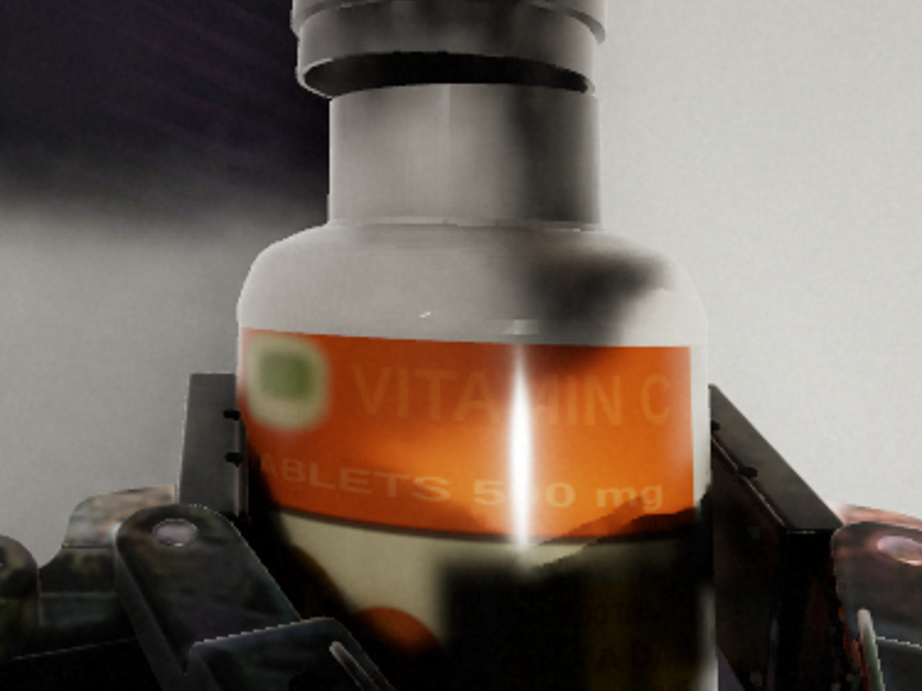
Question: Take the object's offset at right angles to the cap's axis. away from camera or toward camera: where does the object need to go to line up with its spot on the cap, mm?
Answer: away from camera, 2.8 mm
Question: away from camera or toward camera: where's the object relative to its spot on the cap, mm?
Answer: toward camera, 2.8 mm
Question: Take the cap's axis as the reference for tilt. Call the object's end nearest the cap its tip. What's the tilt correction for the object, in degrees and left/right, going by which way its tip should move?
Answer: 3° right
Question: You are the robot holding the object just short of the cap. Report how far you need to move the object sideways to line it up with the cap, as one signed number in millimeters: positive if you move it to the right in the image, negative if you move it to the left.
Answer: -2.6 mm
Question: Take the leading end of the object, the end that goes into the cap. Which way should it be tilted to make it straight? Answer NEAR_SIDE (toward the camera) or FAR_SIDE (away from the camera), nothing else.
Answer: FAR_SIDE
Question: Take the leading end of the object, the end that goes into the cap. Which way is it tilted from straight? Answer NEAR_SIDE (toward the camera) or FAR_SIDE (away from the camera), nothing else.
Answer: NEAR_SIDE
